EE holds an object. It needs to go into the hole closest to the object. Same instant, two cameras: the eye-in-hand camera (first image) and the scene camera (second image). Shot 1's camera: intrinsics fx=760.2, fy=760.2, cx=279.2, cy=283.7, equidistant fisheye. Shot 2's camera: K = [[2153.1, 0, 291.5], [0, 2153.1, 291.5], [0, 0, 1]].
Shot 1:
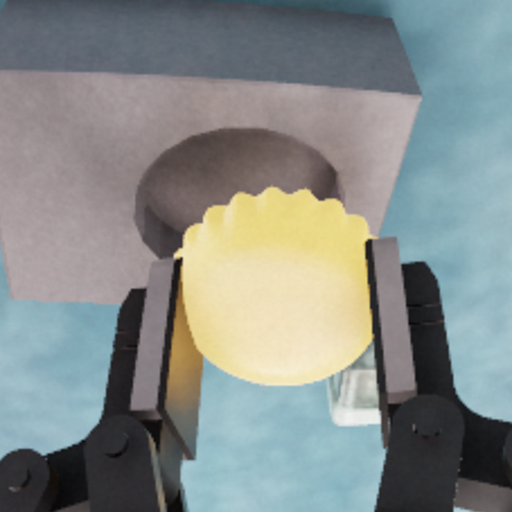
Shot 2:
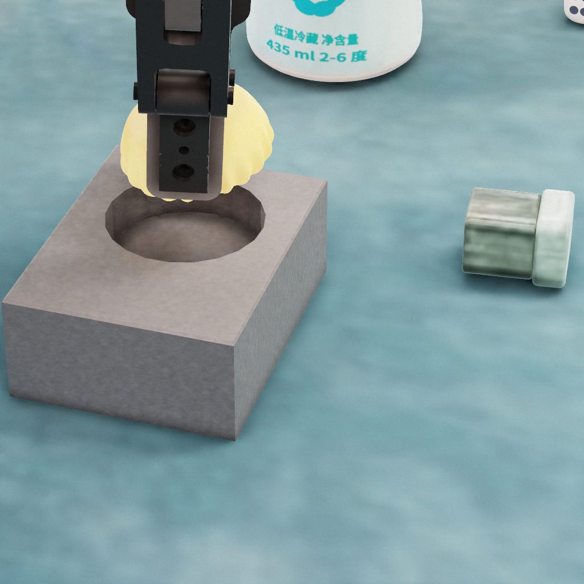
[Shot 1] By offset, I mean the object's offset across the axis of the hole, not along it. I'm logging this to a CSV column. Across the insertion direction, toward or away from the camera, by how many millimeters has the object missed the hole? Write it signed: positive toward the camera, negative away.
-3
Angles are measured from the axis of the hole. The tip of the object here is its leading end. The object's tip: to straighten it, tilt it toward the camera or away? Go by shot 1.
Toward, by 9°.
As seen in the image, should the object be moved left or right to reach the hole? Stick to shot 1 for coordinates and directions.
Left
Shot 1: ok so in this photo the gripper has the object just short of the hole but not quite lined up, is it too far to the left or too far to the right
too far to the right
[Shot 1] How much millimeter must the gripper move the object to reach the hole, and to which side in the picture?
9 mm to the left
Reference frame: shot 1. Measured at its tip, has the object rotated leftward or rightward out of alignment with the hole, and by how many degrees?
Rightward, 6°
